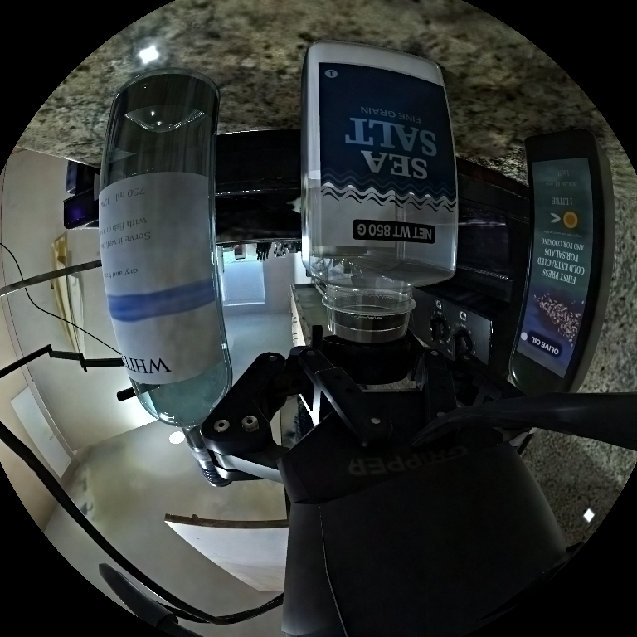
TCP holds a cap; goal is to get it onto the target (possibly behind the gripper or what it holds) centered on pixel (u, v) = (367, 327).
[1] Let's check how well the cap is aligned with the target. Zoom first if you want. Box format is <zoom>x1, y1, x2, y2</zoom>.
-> <zoom>310, 270, 450, 410</zoom>
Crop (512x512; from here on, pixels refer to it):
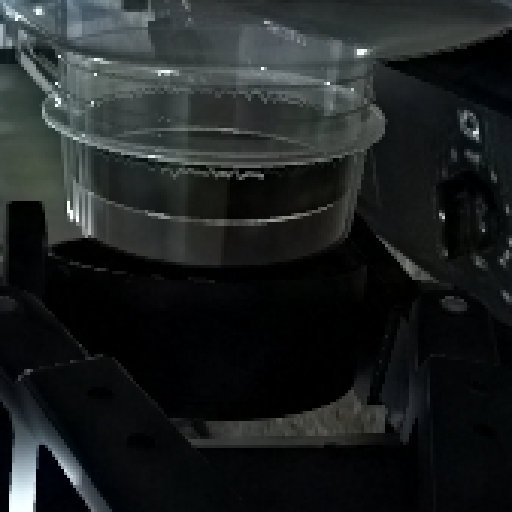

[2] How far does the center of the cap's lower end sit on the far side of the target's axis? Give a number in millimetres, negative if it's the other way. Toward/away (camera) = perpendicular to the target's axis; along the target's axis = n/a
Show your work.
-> Leading end at (204, 253), target at (209, 209)
Gap along the axis ≈ 7.1 mm
Pushed straight on, it lands at (206, 214)
Its miss has a component of 5.2 px to the near side
Scale that way ≈ 2.13 px/mm
Offset = 5.2 / 2.13 = 2.4 mm
Final answer: -2.4

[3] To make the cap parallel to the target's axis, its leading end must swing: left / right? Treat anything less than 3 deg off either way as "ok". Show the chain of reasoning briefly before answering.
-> Leading end at (204, 253)
20 mm back along its center line: (197, 369)
If it were straight, that would be at (197, 357)
The difference has a component of 1.6 px right
At about 5.69 px/mm, that's 1.6 / 5.69 = 0.3 mm
Its rear end leans asin(0.3 / 20) = 1° that way, so its leading end points left
Final answer: ok

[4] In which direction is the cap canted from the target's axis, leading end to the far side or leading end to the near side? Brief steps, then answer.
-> Leading end at (204, 253)
20 mm back along its center line: (197, 369)
If it were straight, that would be at (197, 357)
The difference has a component of 15.2 px to the near side
At about 2.9 px/mm, that's 15.2 / 2.9 = 5.2 mm
Its rear end leans asin(5.2 / 20) = 15° that way, so its leading end points to the far side
Final answer: Far side
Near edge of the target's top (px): (205, 269)
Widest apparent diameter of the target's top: 287 px
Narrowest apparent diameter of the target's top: 104 px
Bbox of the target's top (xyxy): [65, 164, 351, 269]
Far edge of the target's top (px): (211, 164)
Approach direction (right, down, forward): [-0.01, -0.95, -0.32]
